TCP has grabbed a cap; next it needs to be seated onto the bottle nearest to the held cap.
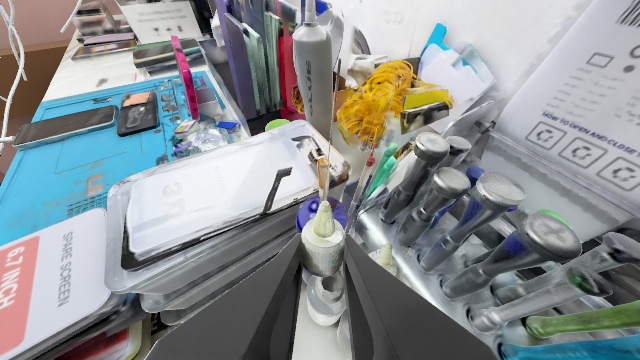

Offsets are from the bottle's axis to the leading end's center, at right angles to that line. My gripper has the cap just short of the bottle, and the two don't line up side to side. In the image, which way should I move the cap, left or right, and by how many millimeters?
Right, 6.6 mm
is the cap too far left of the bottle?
yes
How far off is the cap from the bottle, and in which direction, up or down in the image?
2.1 mm up
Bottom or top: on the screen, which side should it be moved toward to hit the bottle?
bottom
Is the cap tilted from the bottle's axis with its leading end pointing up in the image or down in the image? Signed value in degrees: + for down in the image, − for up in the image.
19
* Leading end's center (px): (322, 258)
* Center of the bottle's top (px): (331, 280)
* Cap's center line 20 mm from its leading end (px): (322, 232)
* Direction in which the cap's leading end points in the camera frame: [-0.01, 0.85, 0.53]
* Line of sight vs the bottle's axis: 14 deg
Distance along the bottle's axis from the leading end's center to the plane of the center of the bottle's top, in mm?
Hard to tell when looking along the axis: probably 32 to 49 mm. A side view would settle it.
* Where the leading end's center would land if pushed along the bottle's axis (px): (321, 277)
